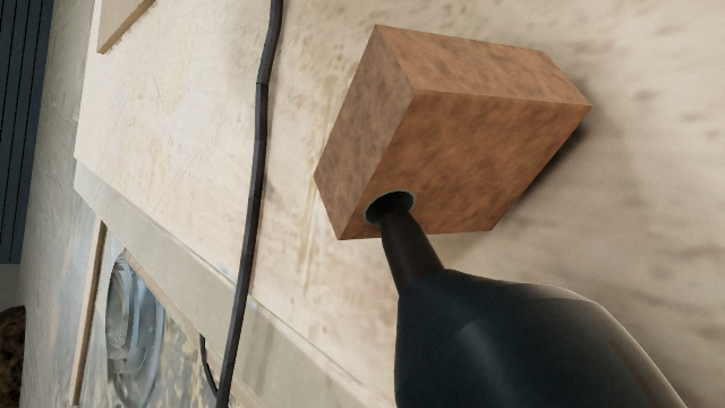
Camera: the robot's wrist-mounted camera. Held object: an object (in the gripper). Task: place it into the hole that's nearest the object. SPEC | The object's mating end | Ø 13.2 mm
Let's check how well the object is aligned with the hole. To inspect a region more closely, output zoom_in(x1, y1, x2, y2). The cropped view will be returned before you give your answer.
zoom_in(310, 130, 520, 340)
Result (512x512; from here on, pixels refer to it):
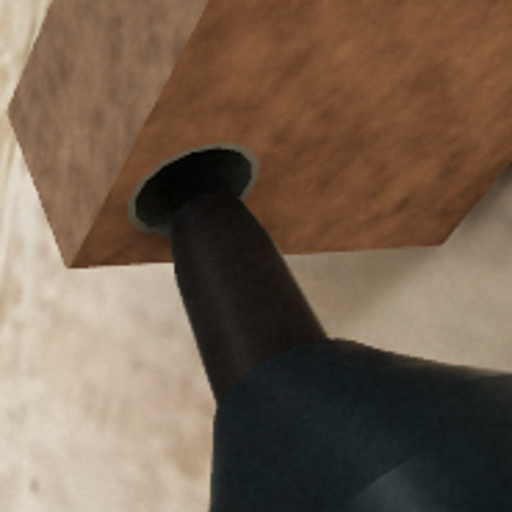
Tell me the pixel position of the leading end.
[206, 219]
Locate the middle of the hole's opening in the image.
[193, 190]
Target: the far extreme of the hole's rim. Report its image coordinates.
[207, 220]
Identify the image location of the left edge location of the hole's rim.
[136, 216]
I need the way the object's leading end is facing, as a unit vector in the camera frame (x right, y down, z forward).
[-0.28, -0.71, 0.64]
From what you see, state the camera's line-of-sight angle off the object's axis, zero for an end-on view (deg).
53°
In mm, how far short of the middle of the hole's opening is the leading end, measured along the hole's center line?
0.5 mm
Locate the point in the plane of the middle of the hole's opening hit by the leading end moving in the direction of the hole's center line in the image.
[204, 216]
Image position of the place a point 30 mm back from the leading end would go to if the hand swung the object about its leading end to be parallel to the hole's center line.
[306, 432]
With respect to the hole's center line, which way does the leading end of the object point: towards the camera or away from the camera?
away
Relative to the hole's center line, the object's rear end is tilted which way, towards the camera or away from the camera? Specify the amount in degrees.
towards, 6°
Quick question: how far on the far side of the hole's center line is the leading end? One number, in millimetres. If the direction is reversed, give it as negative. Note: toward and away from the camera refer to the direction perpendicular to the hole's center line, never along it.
6.4
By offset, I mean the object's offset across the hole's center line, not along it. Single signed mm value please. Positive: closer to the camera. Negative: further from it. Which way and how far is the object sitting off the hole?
-6.4
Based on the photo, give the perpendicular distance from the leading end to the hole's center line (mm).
6.4 mm
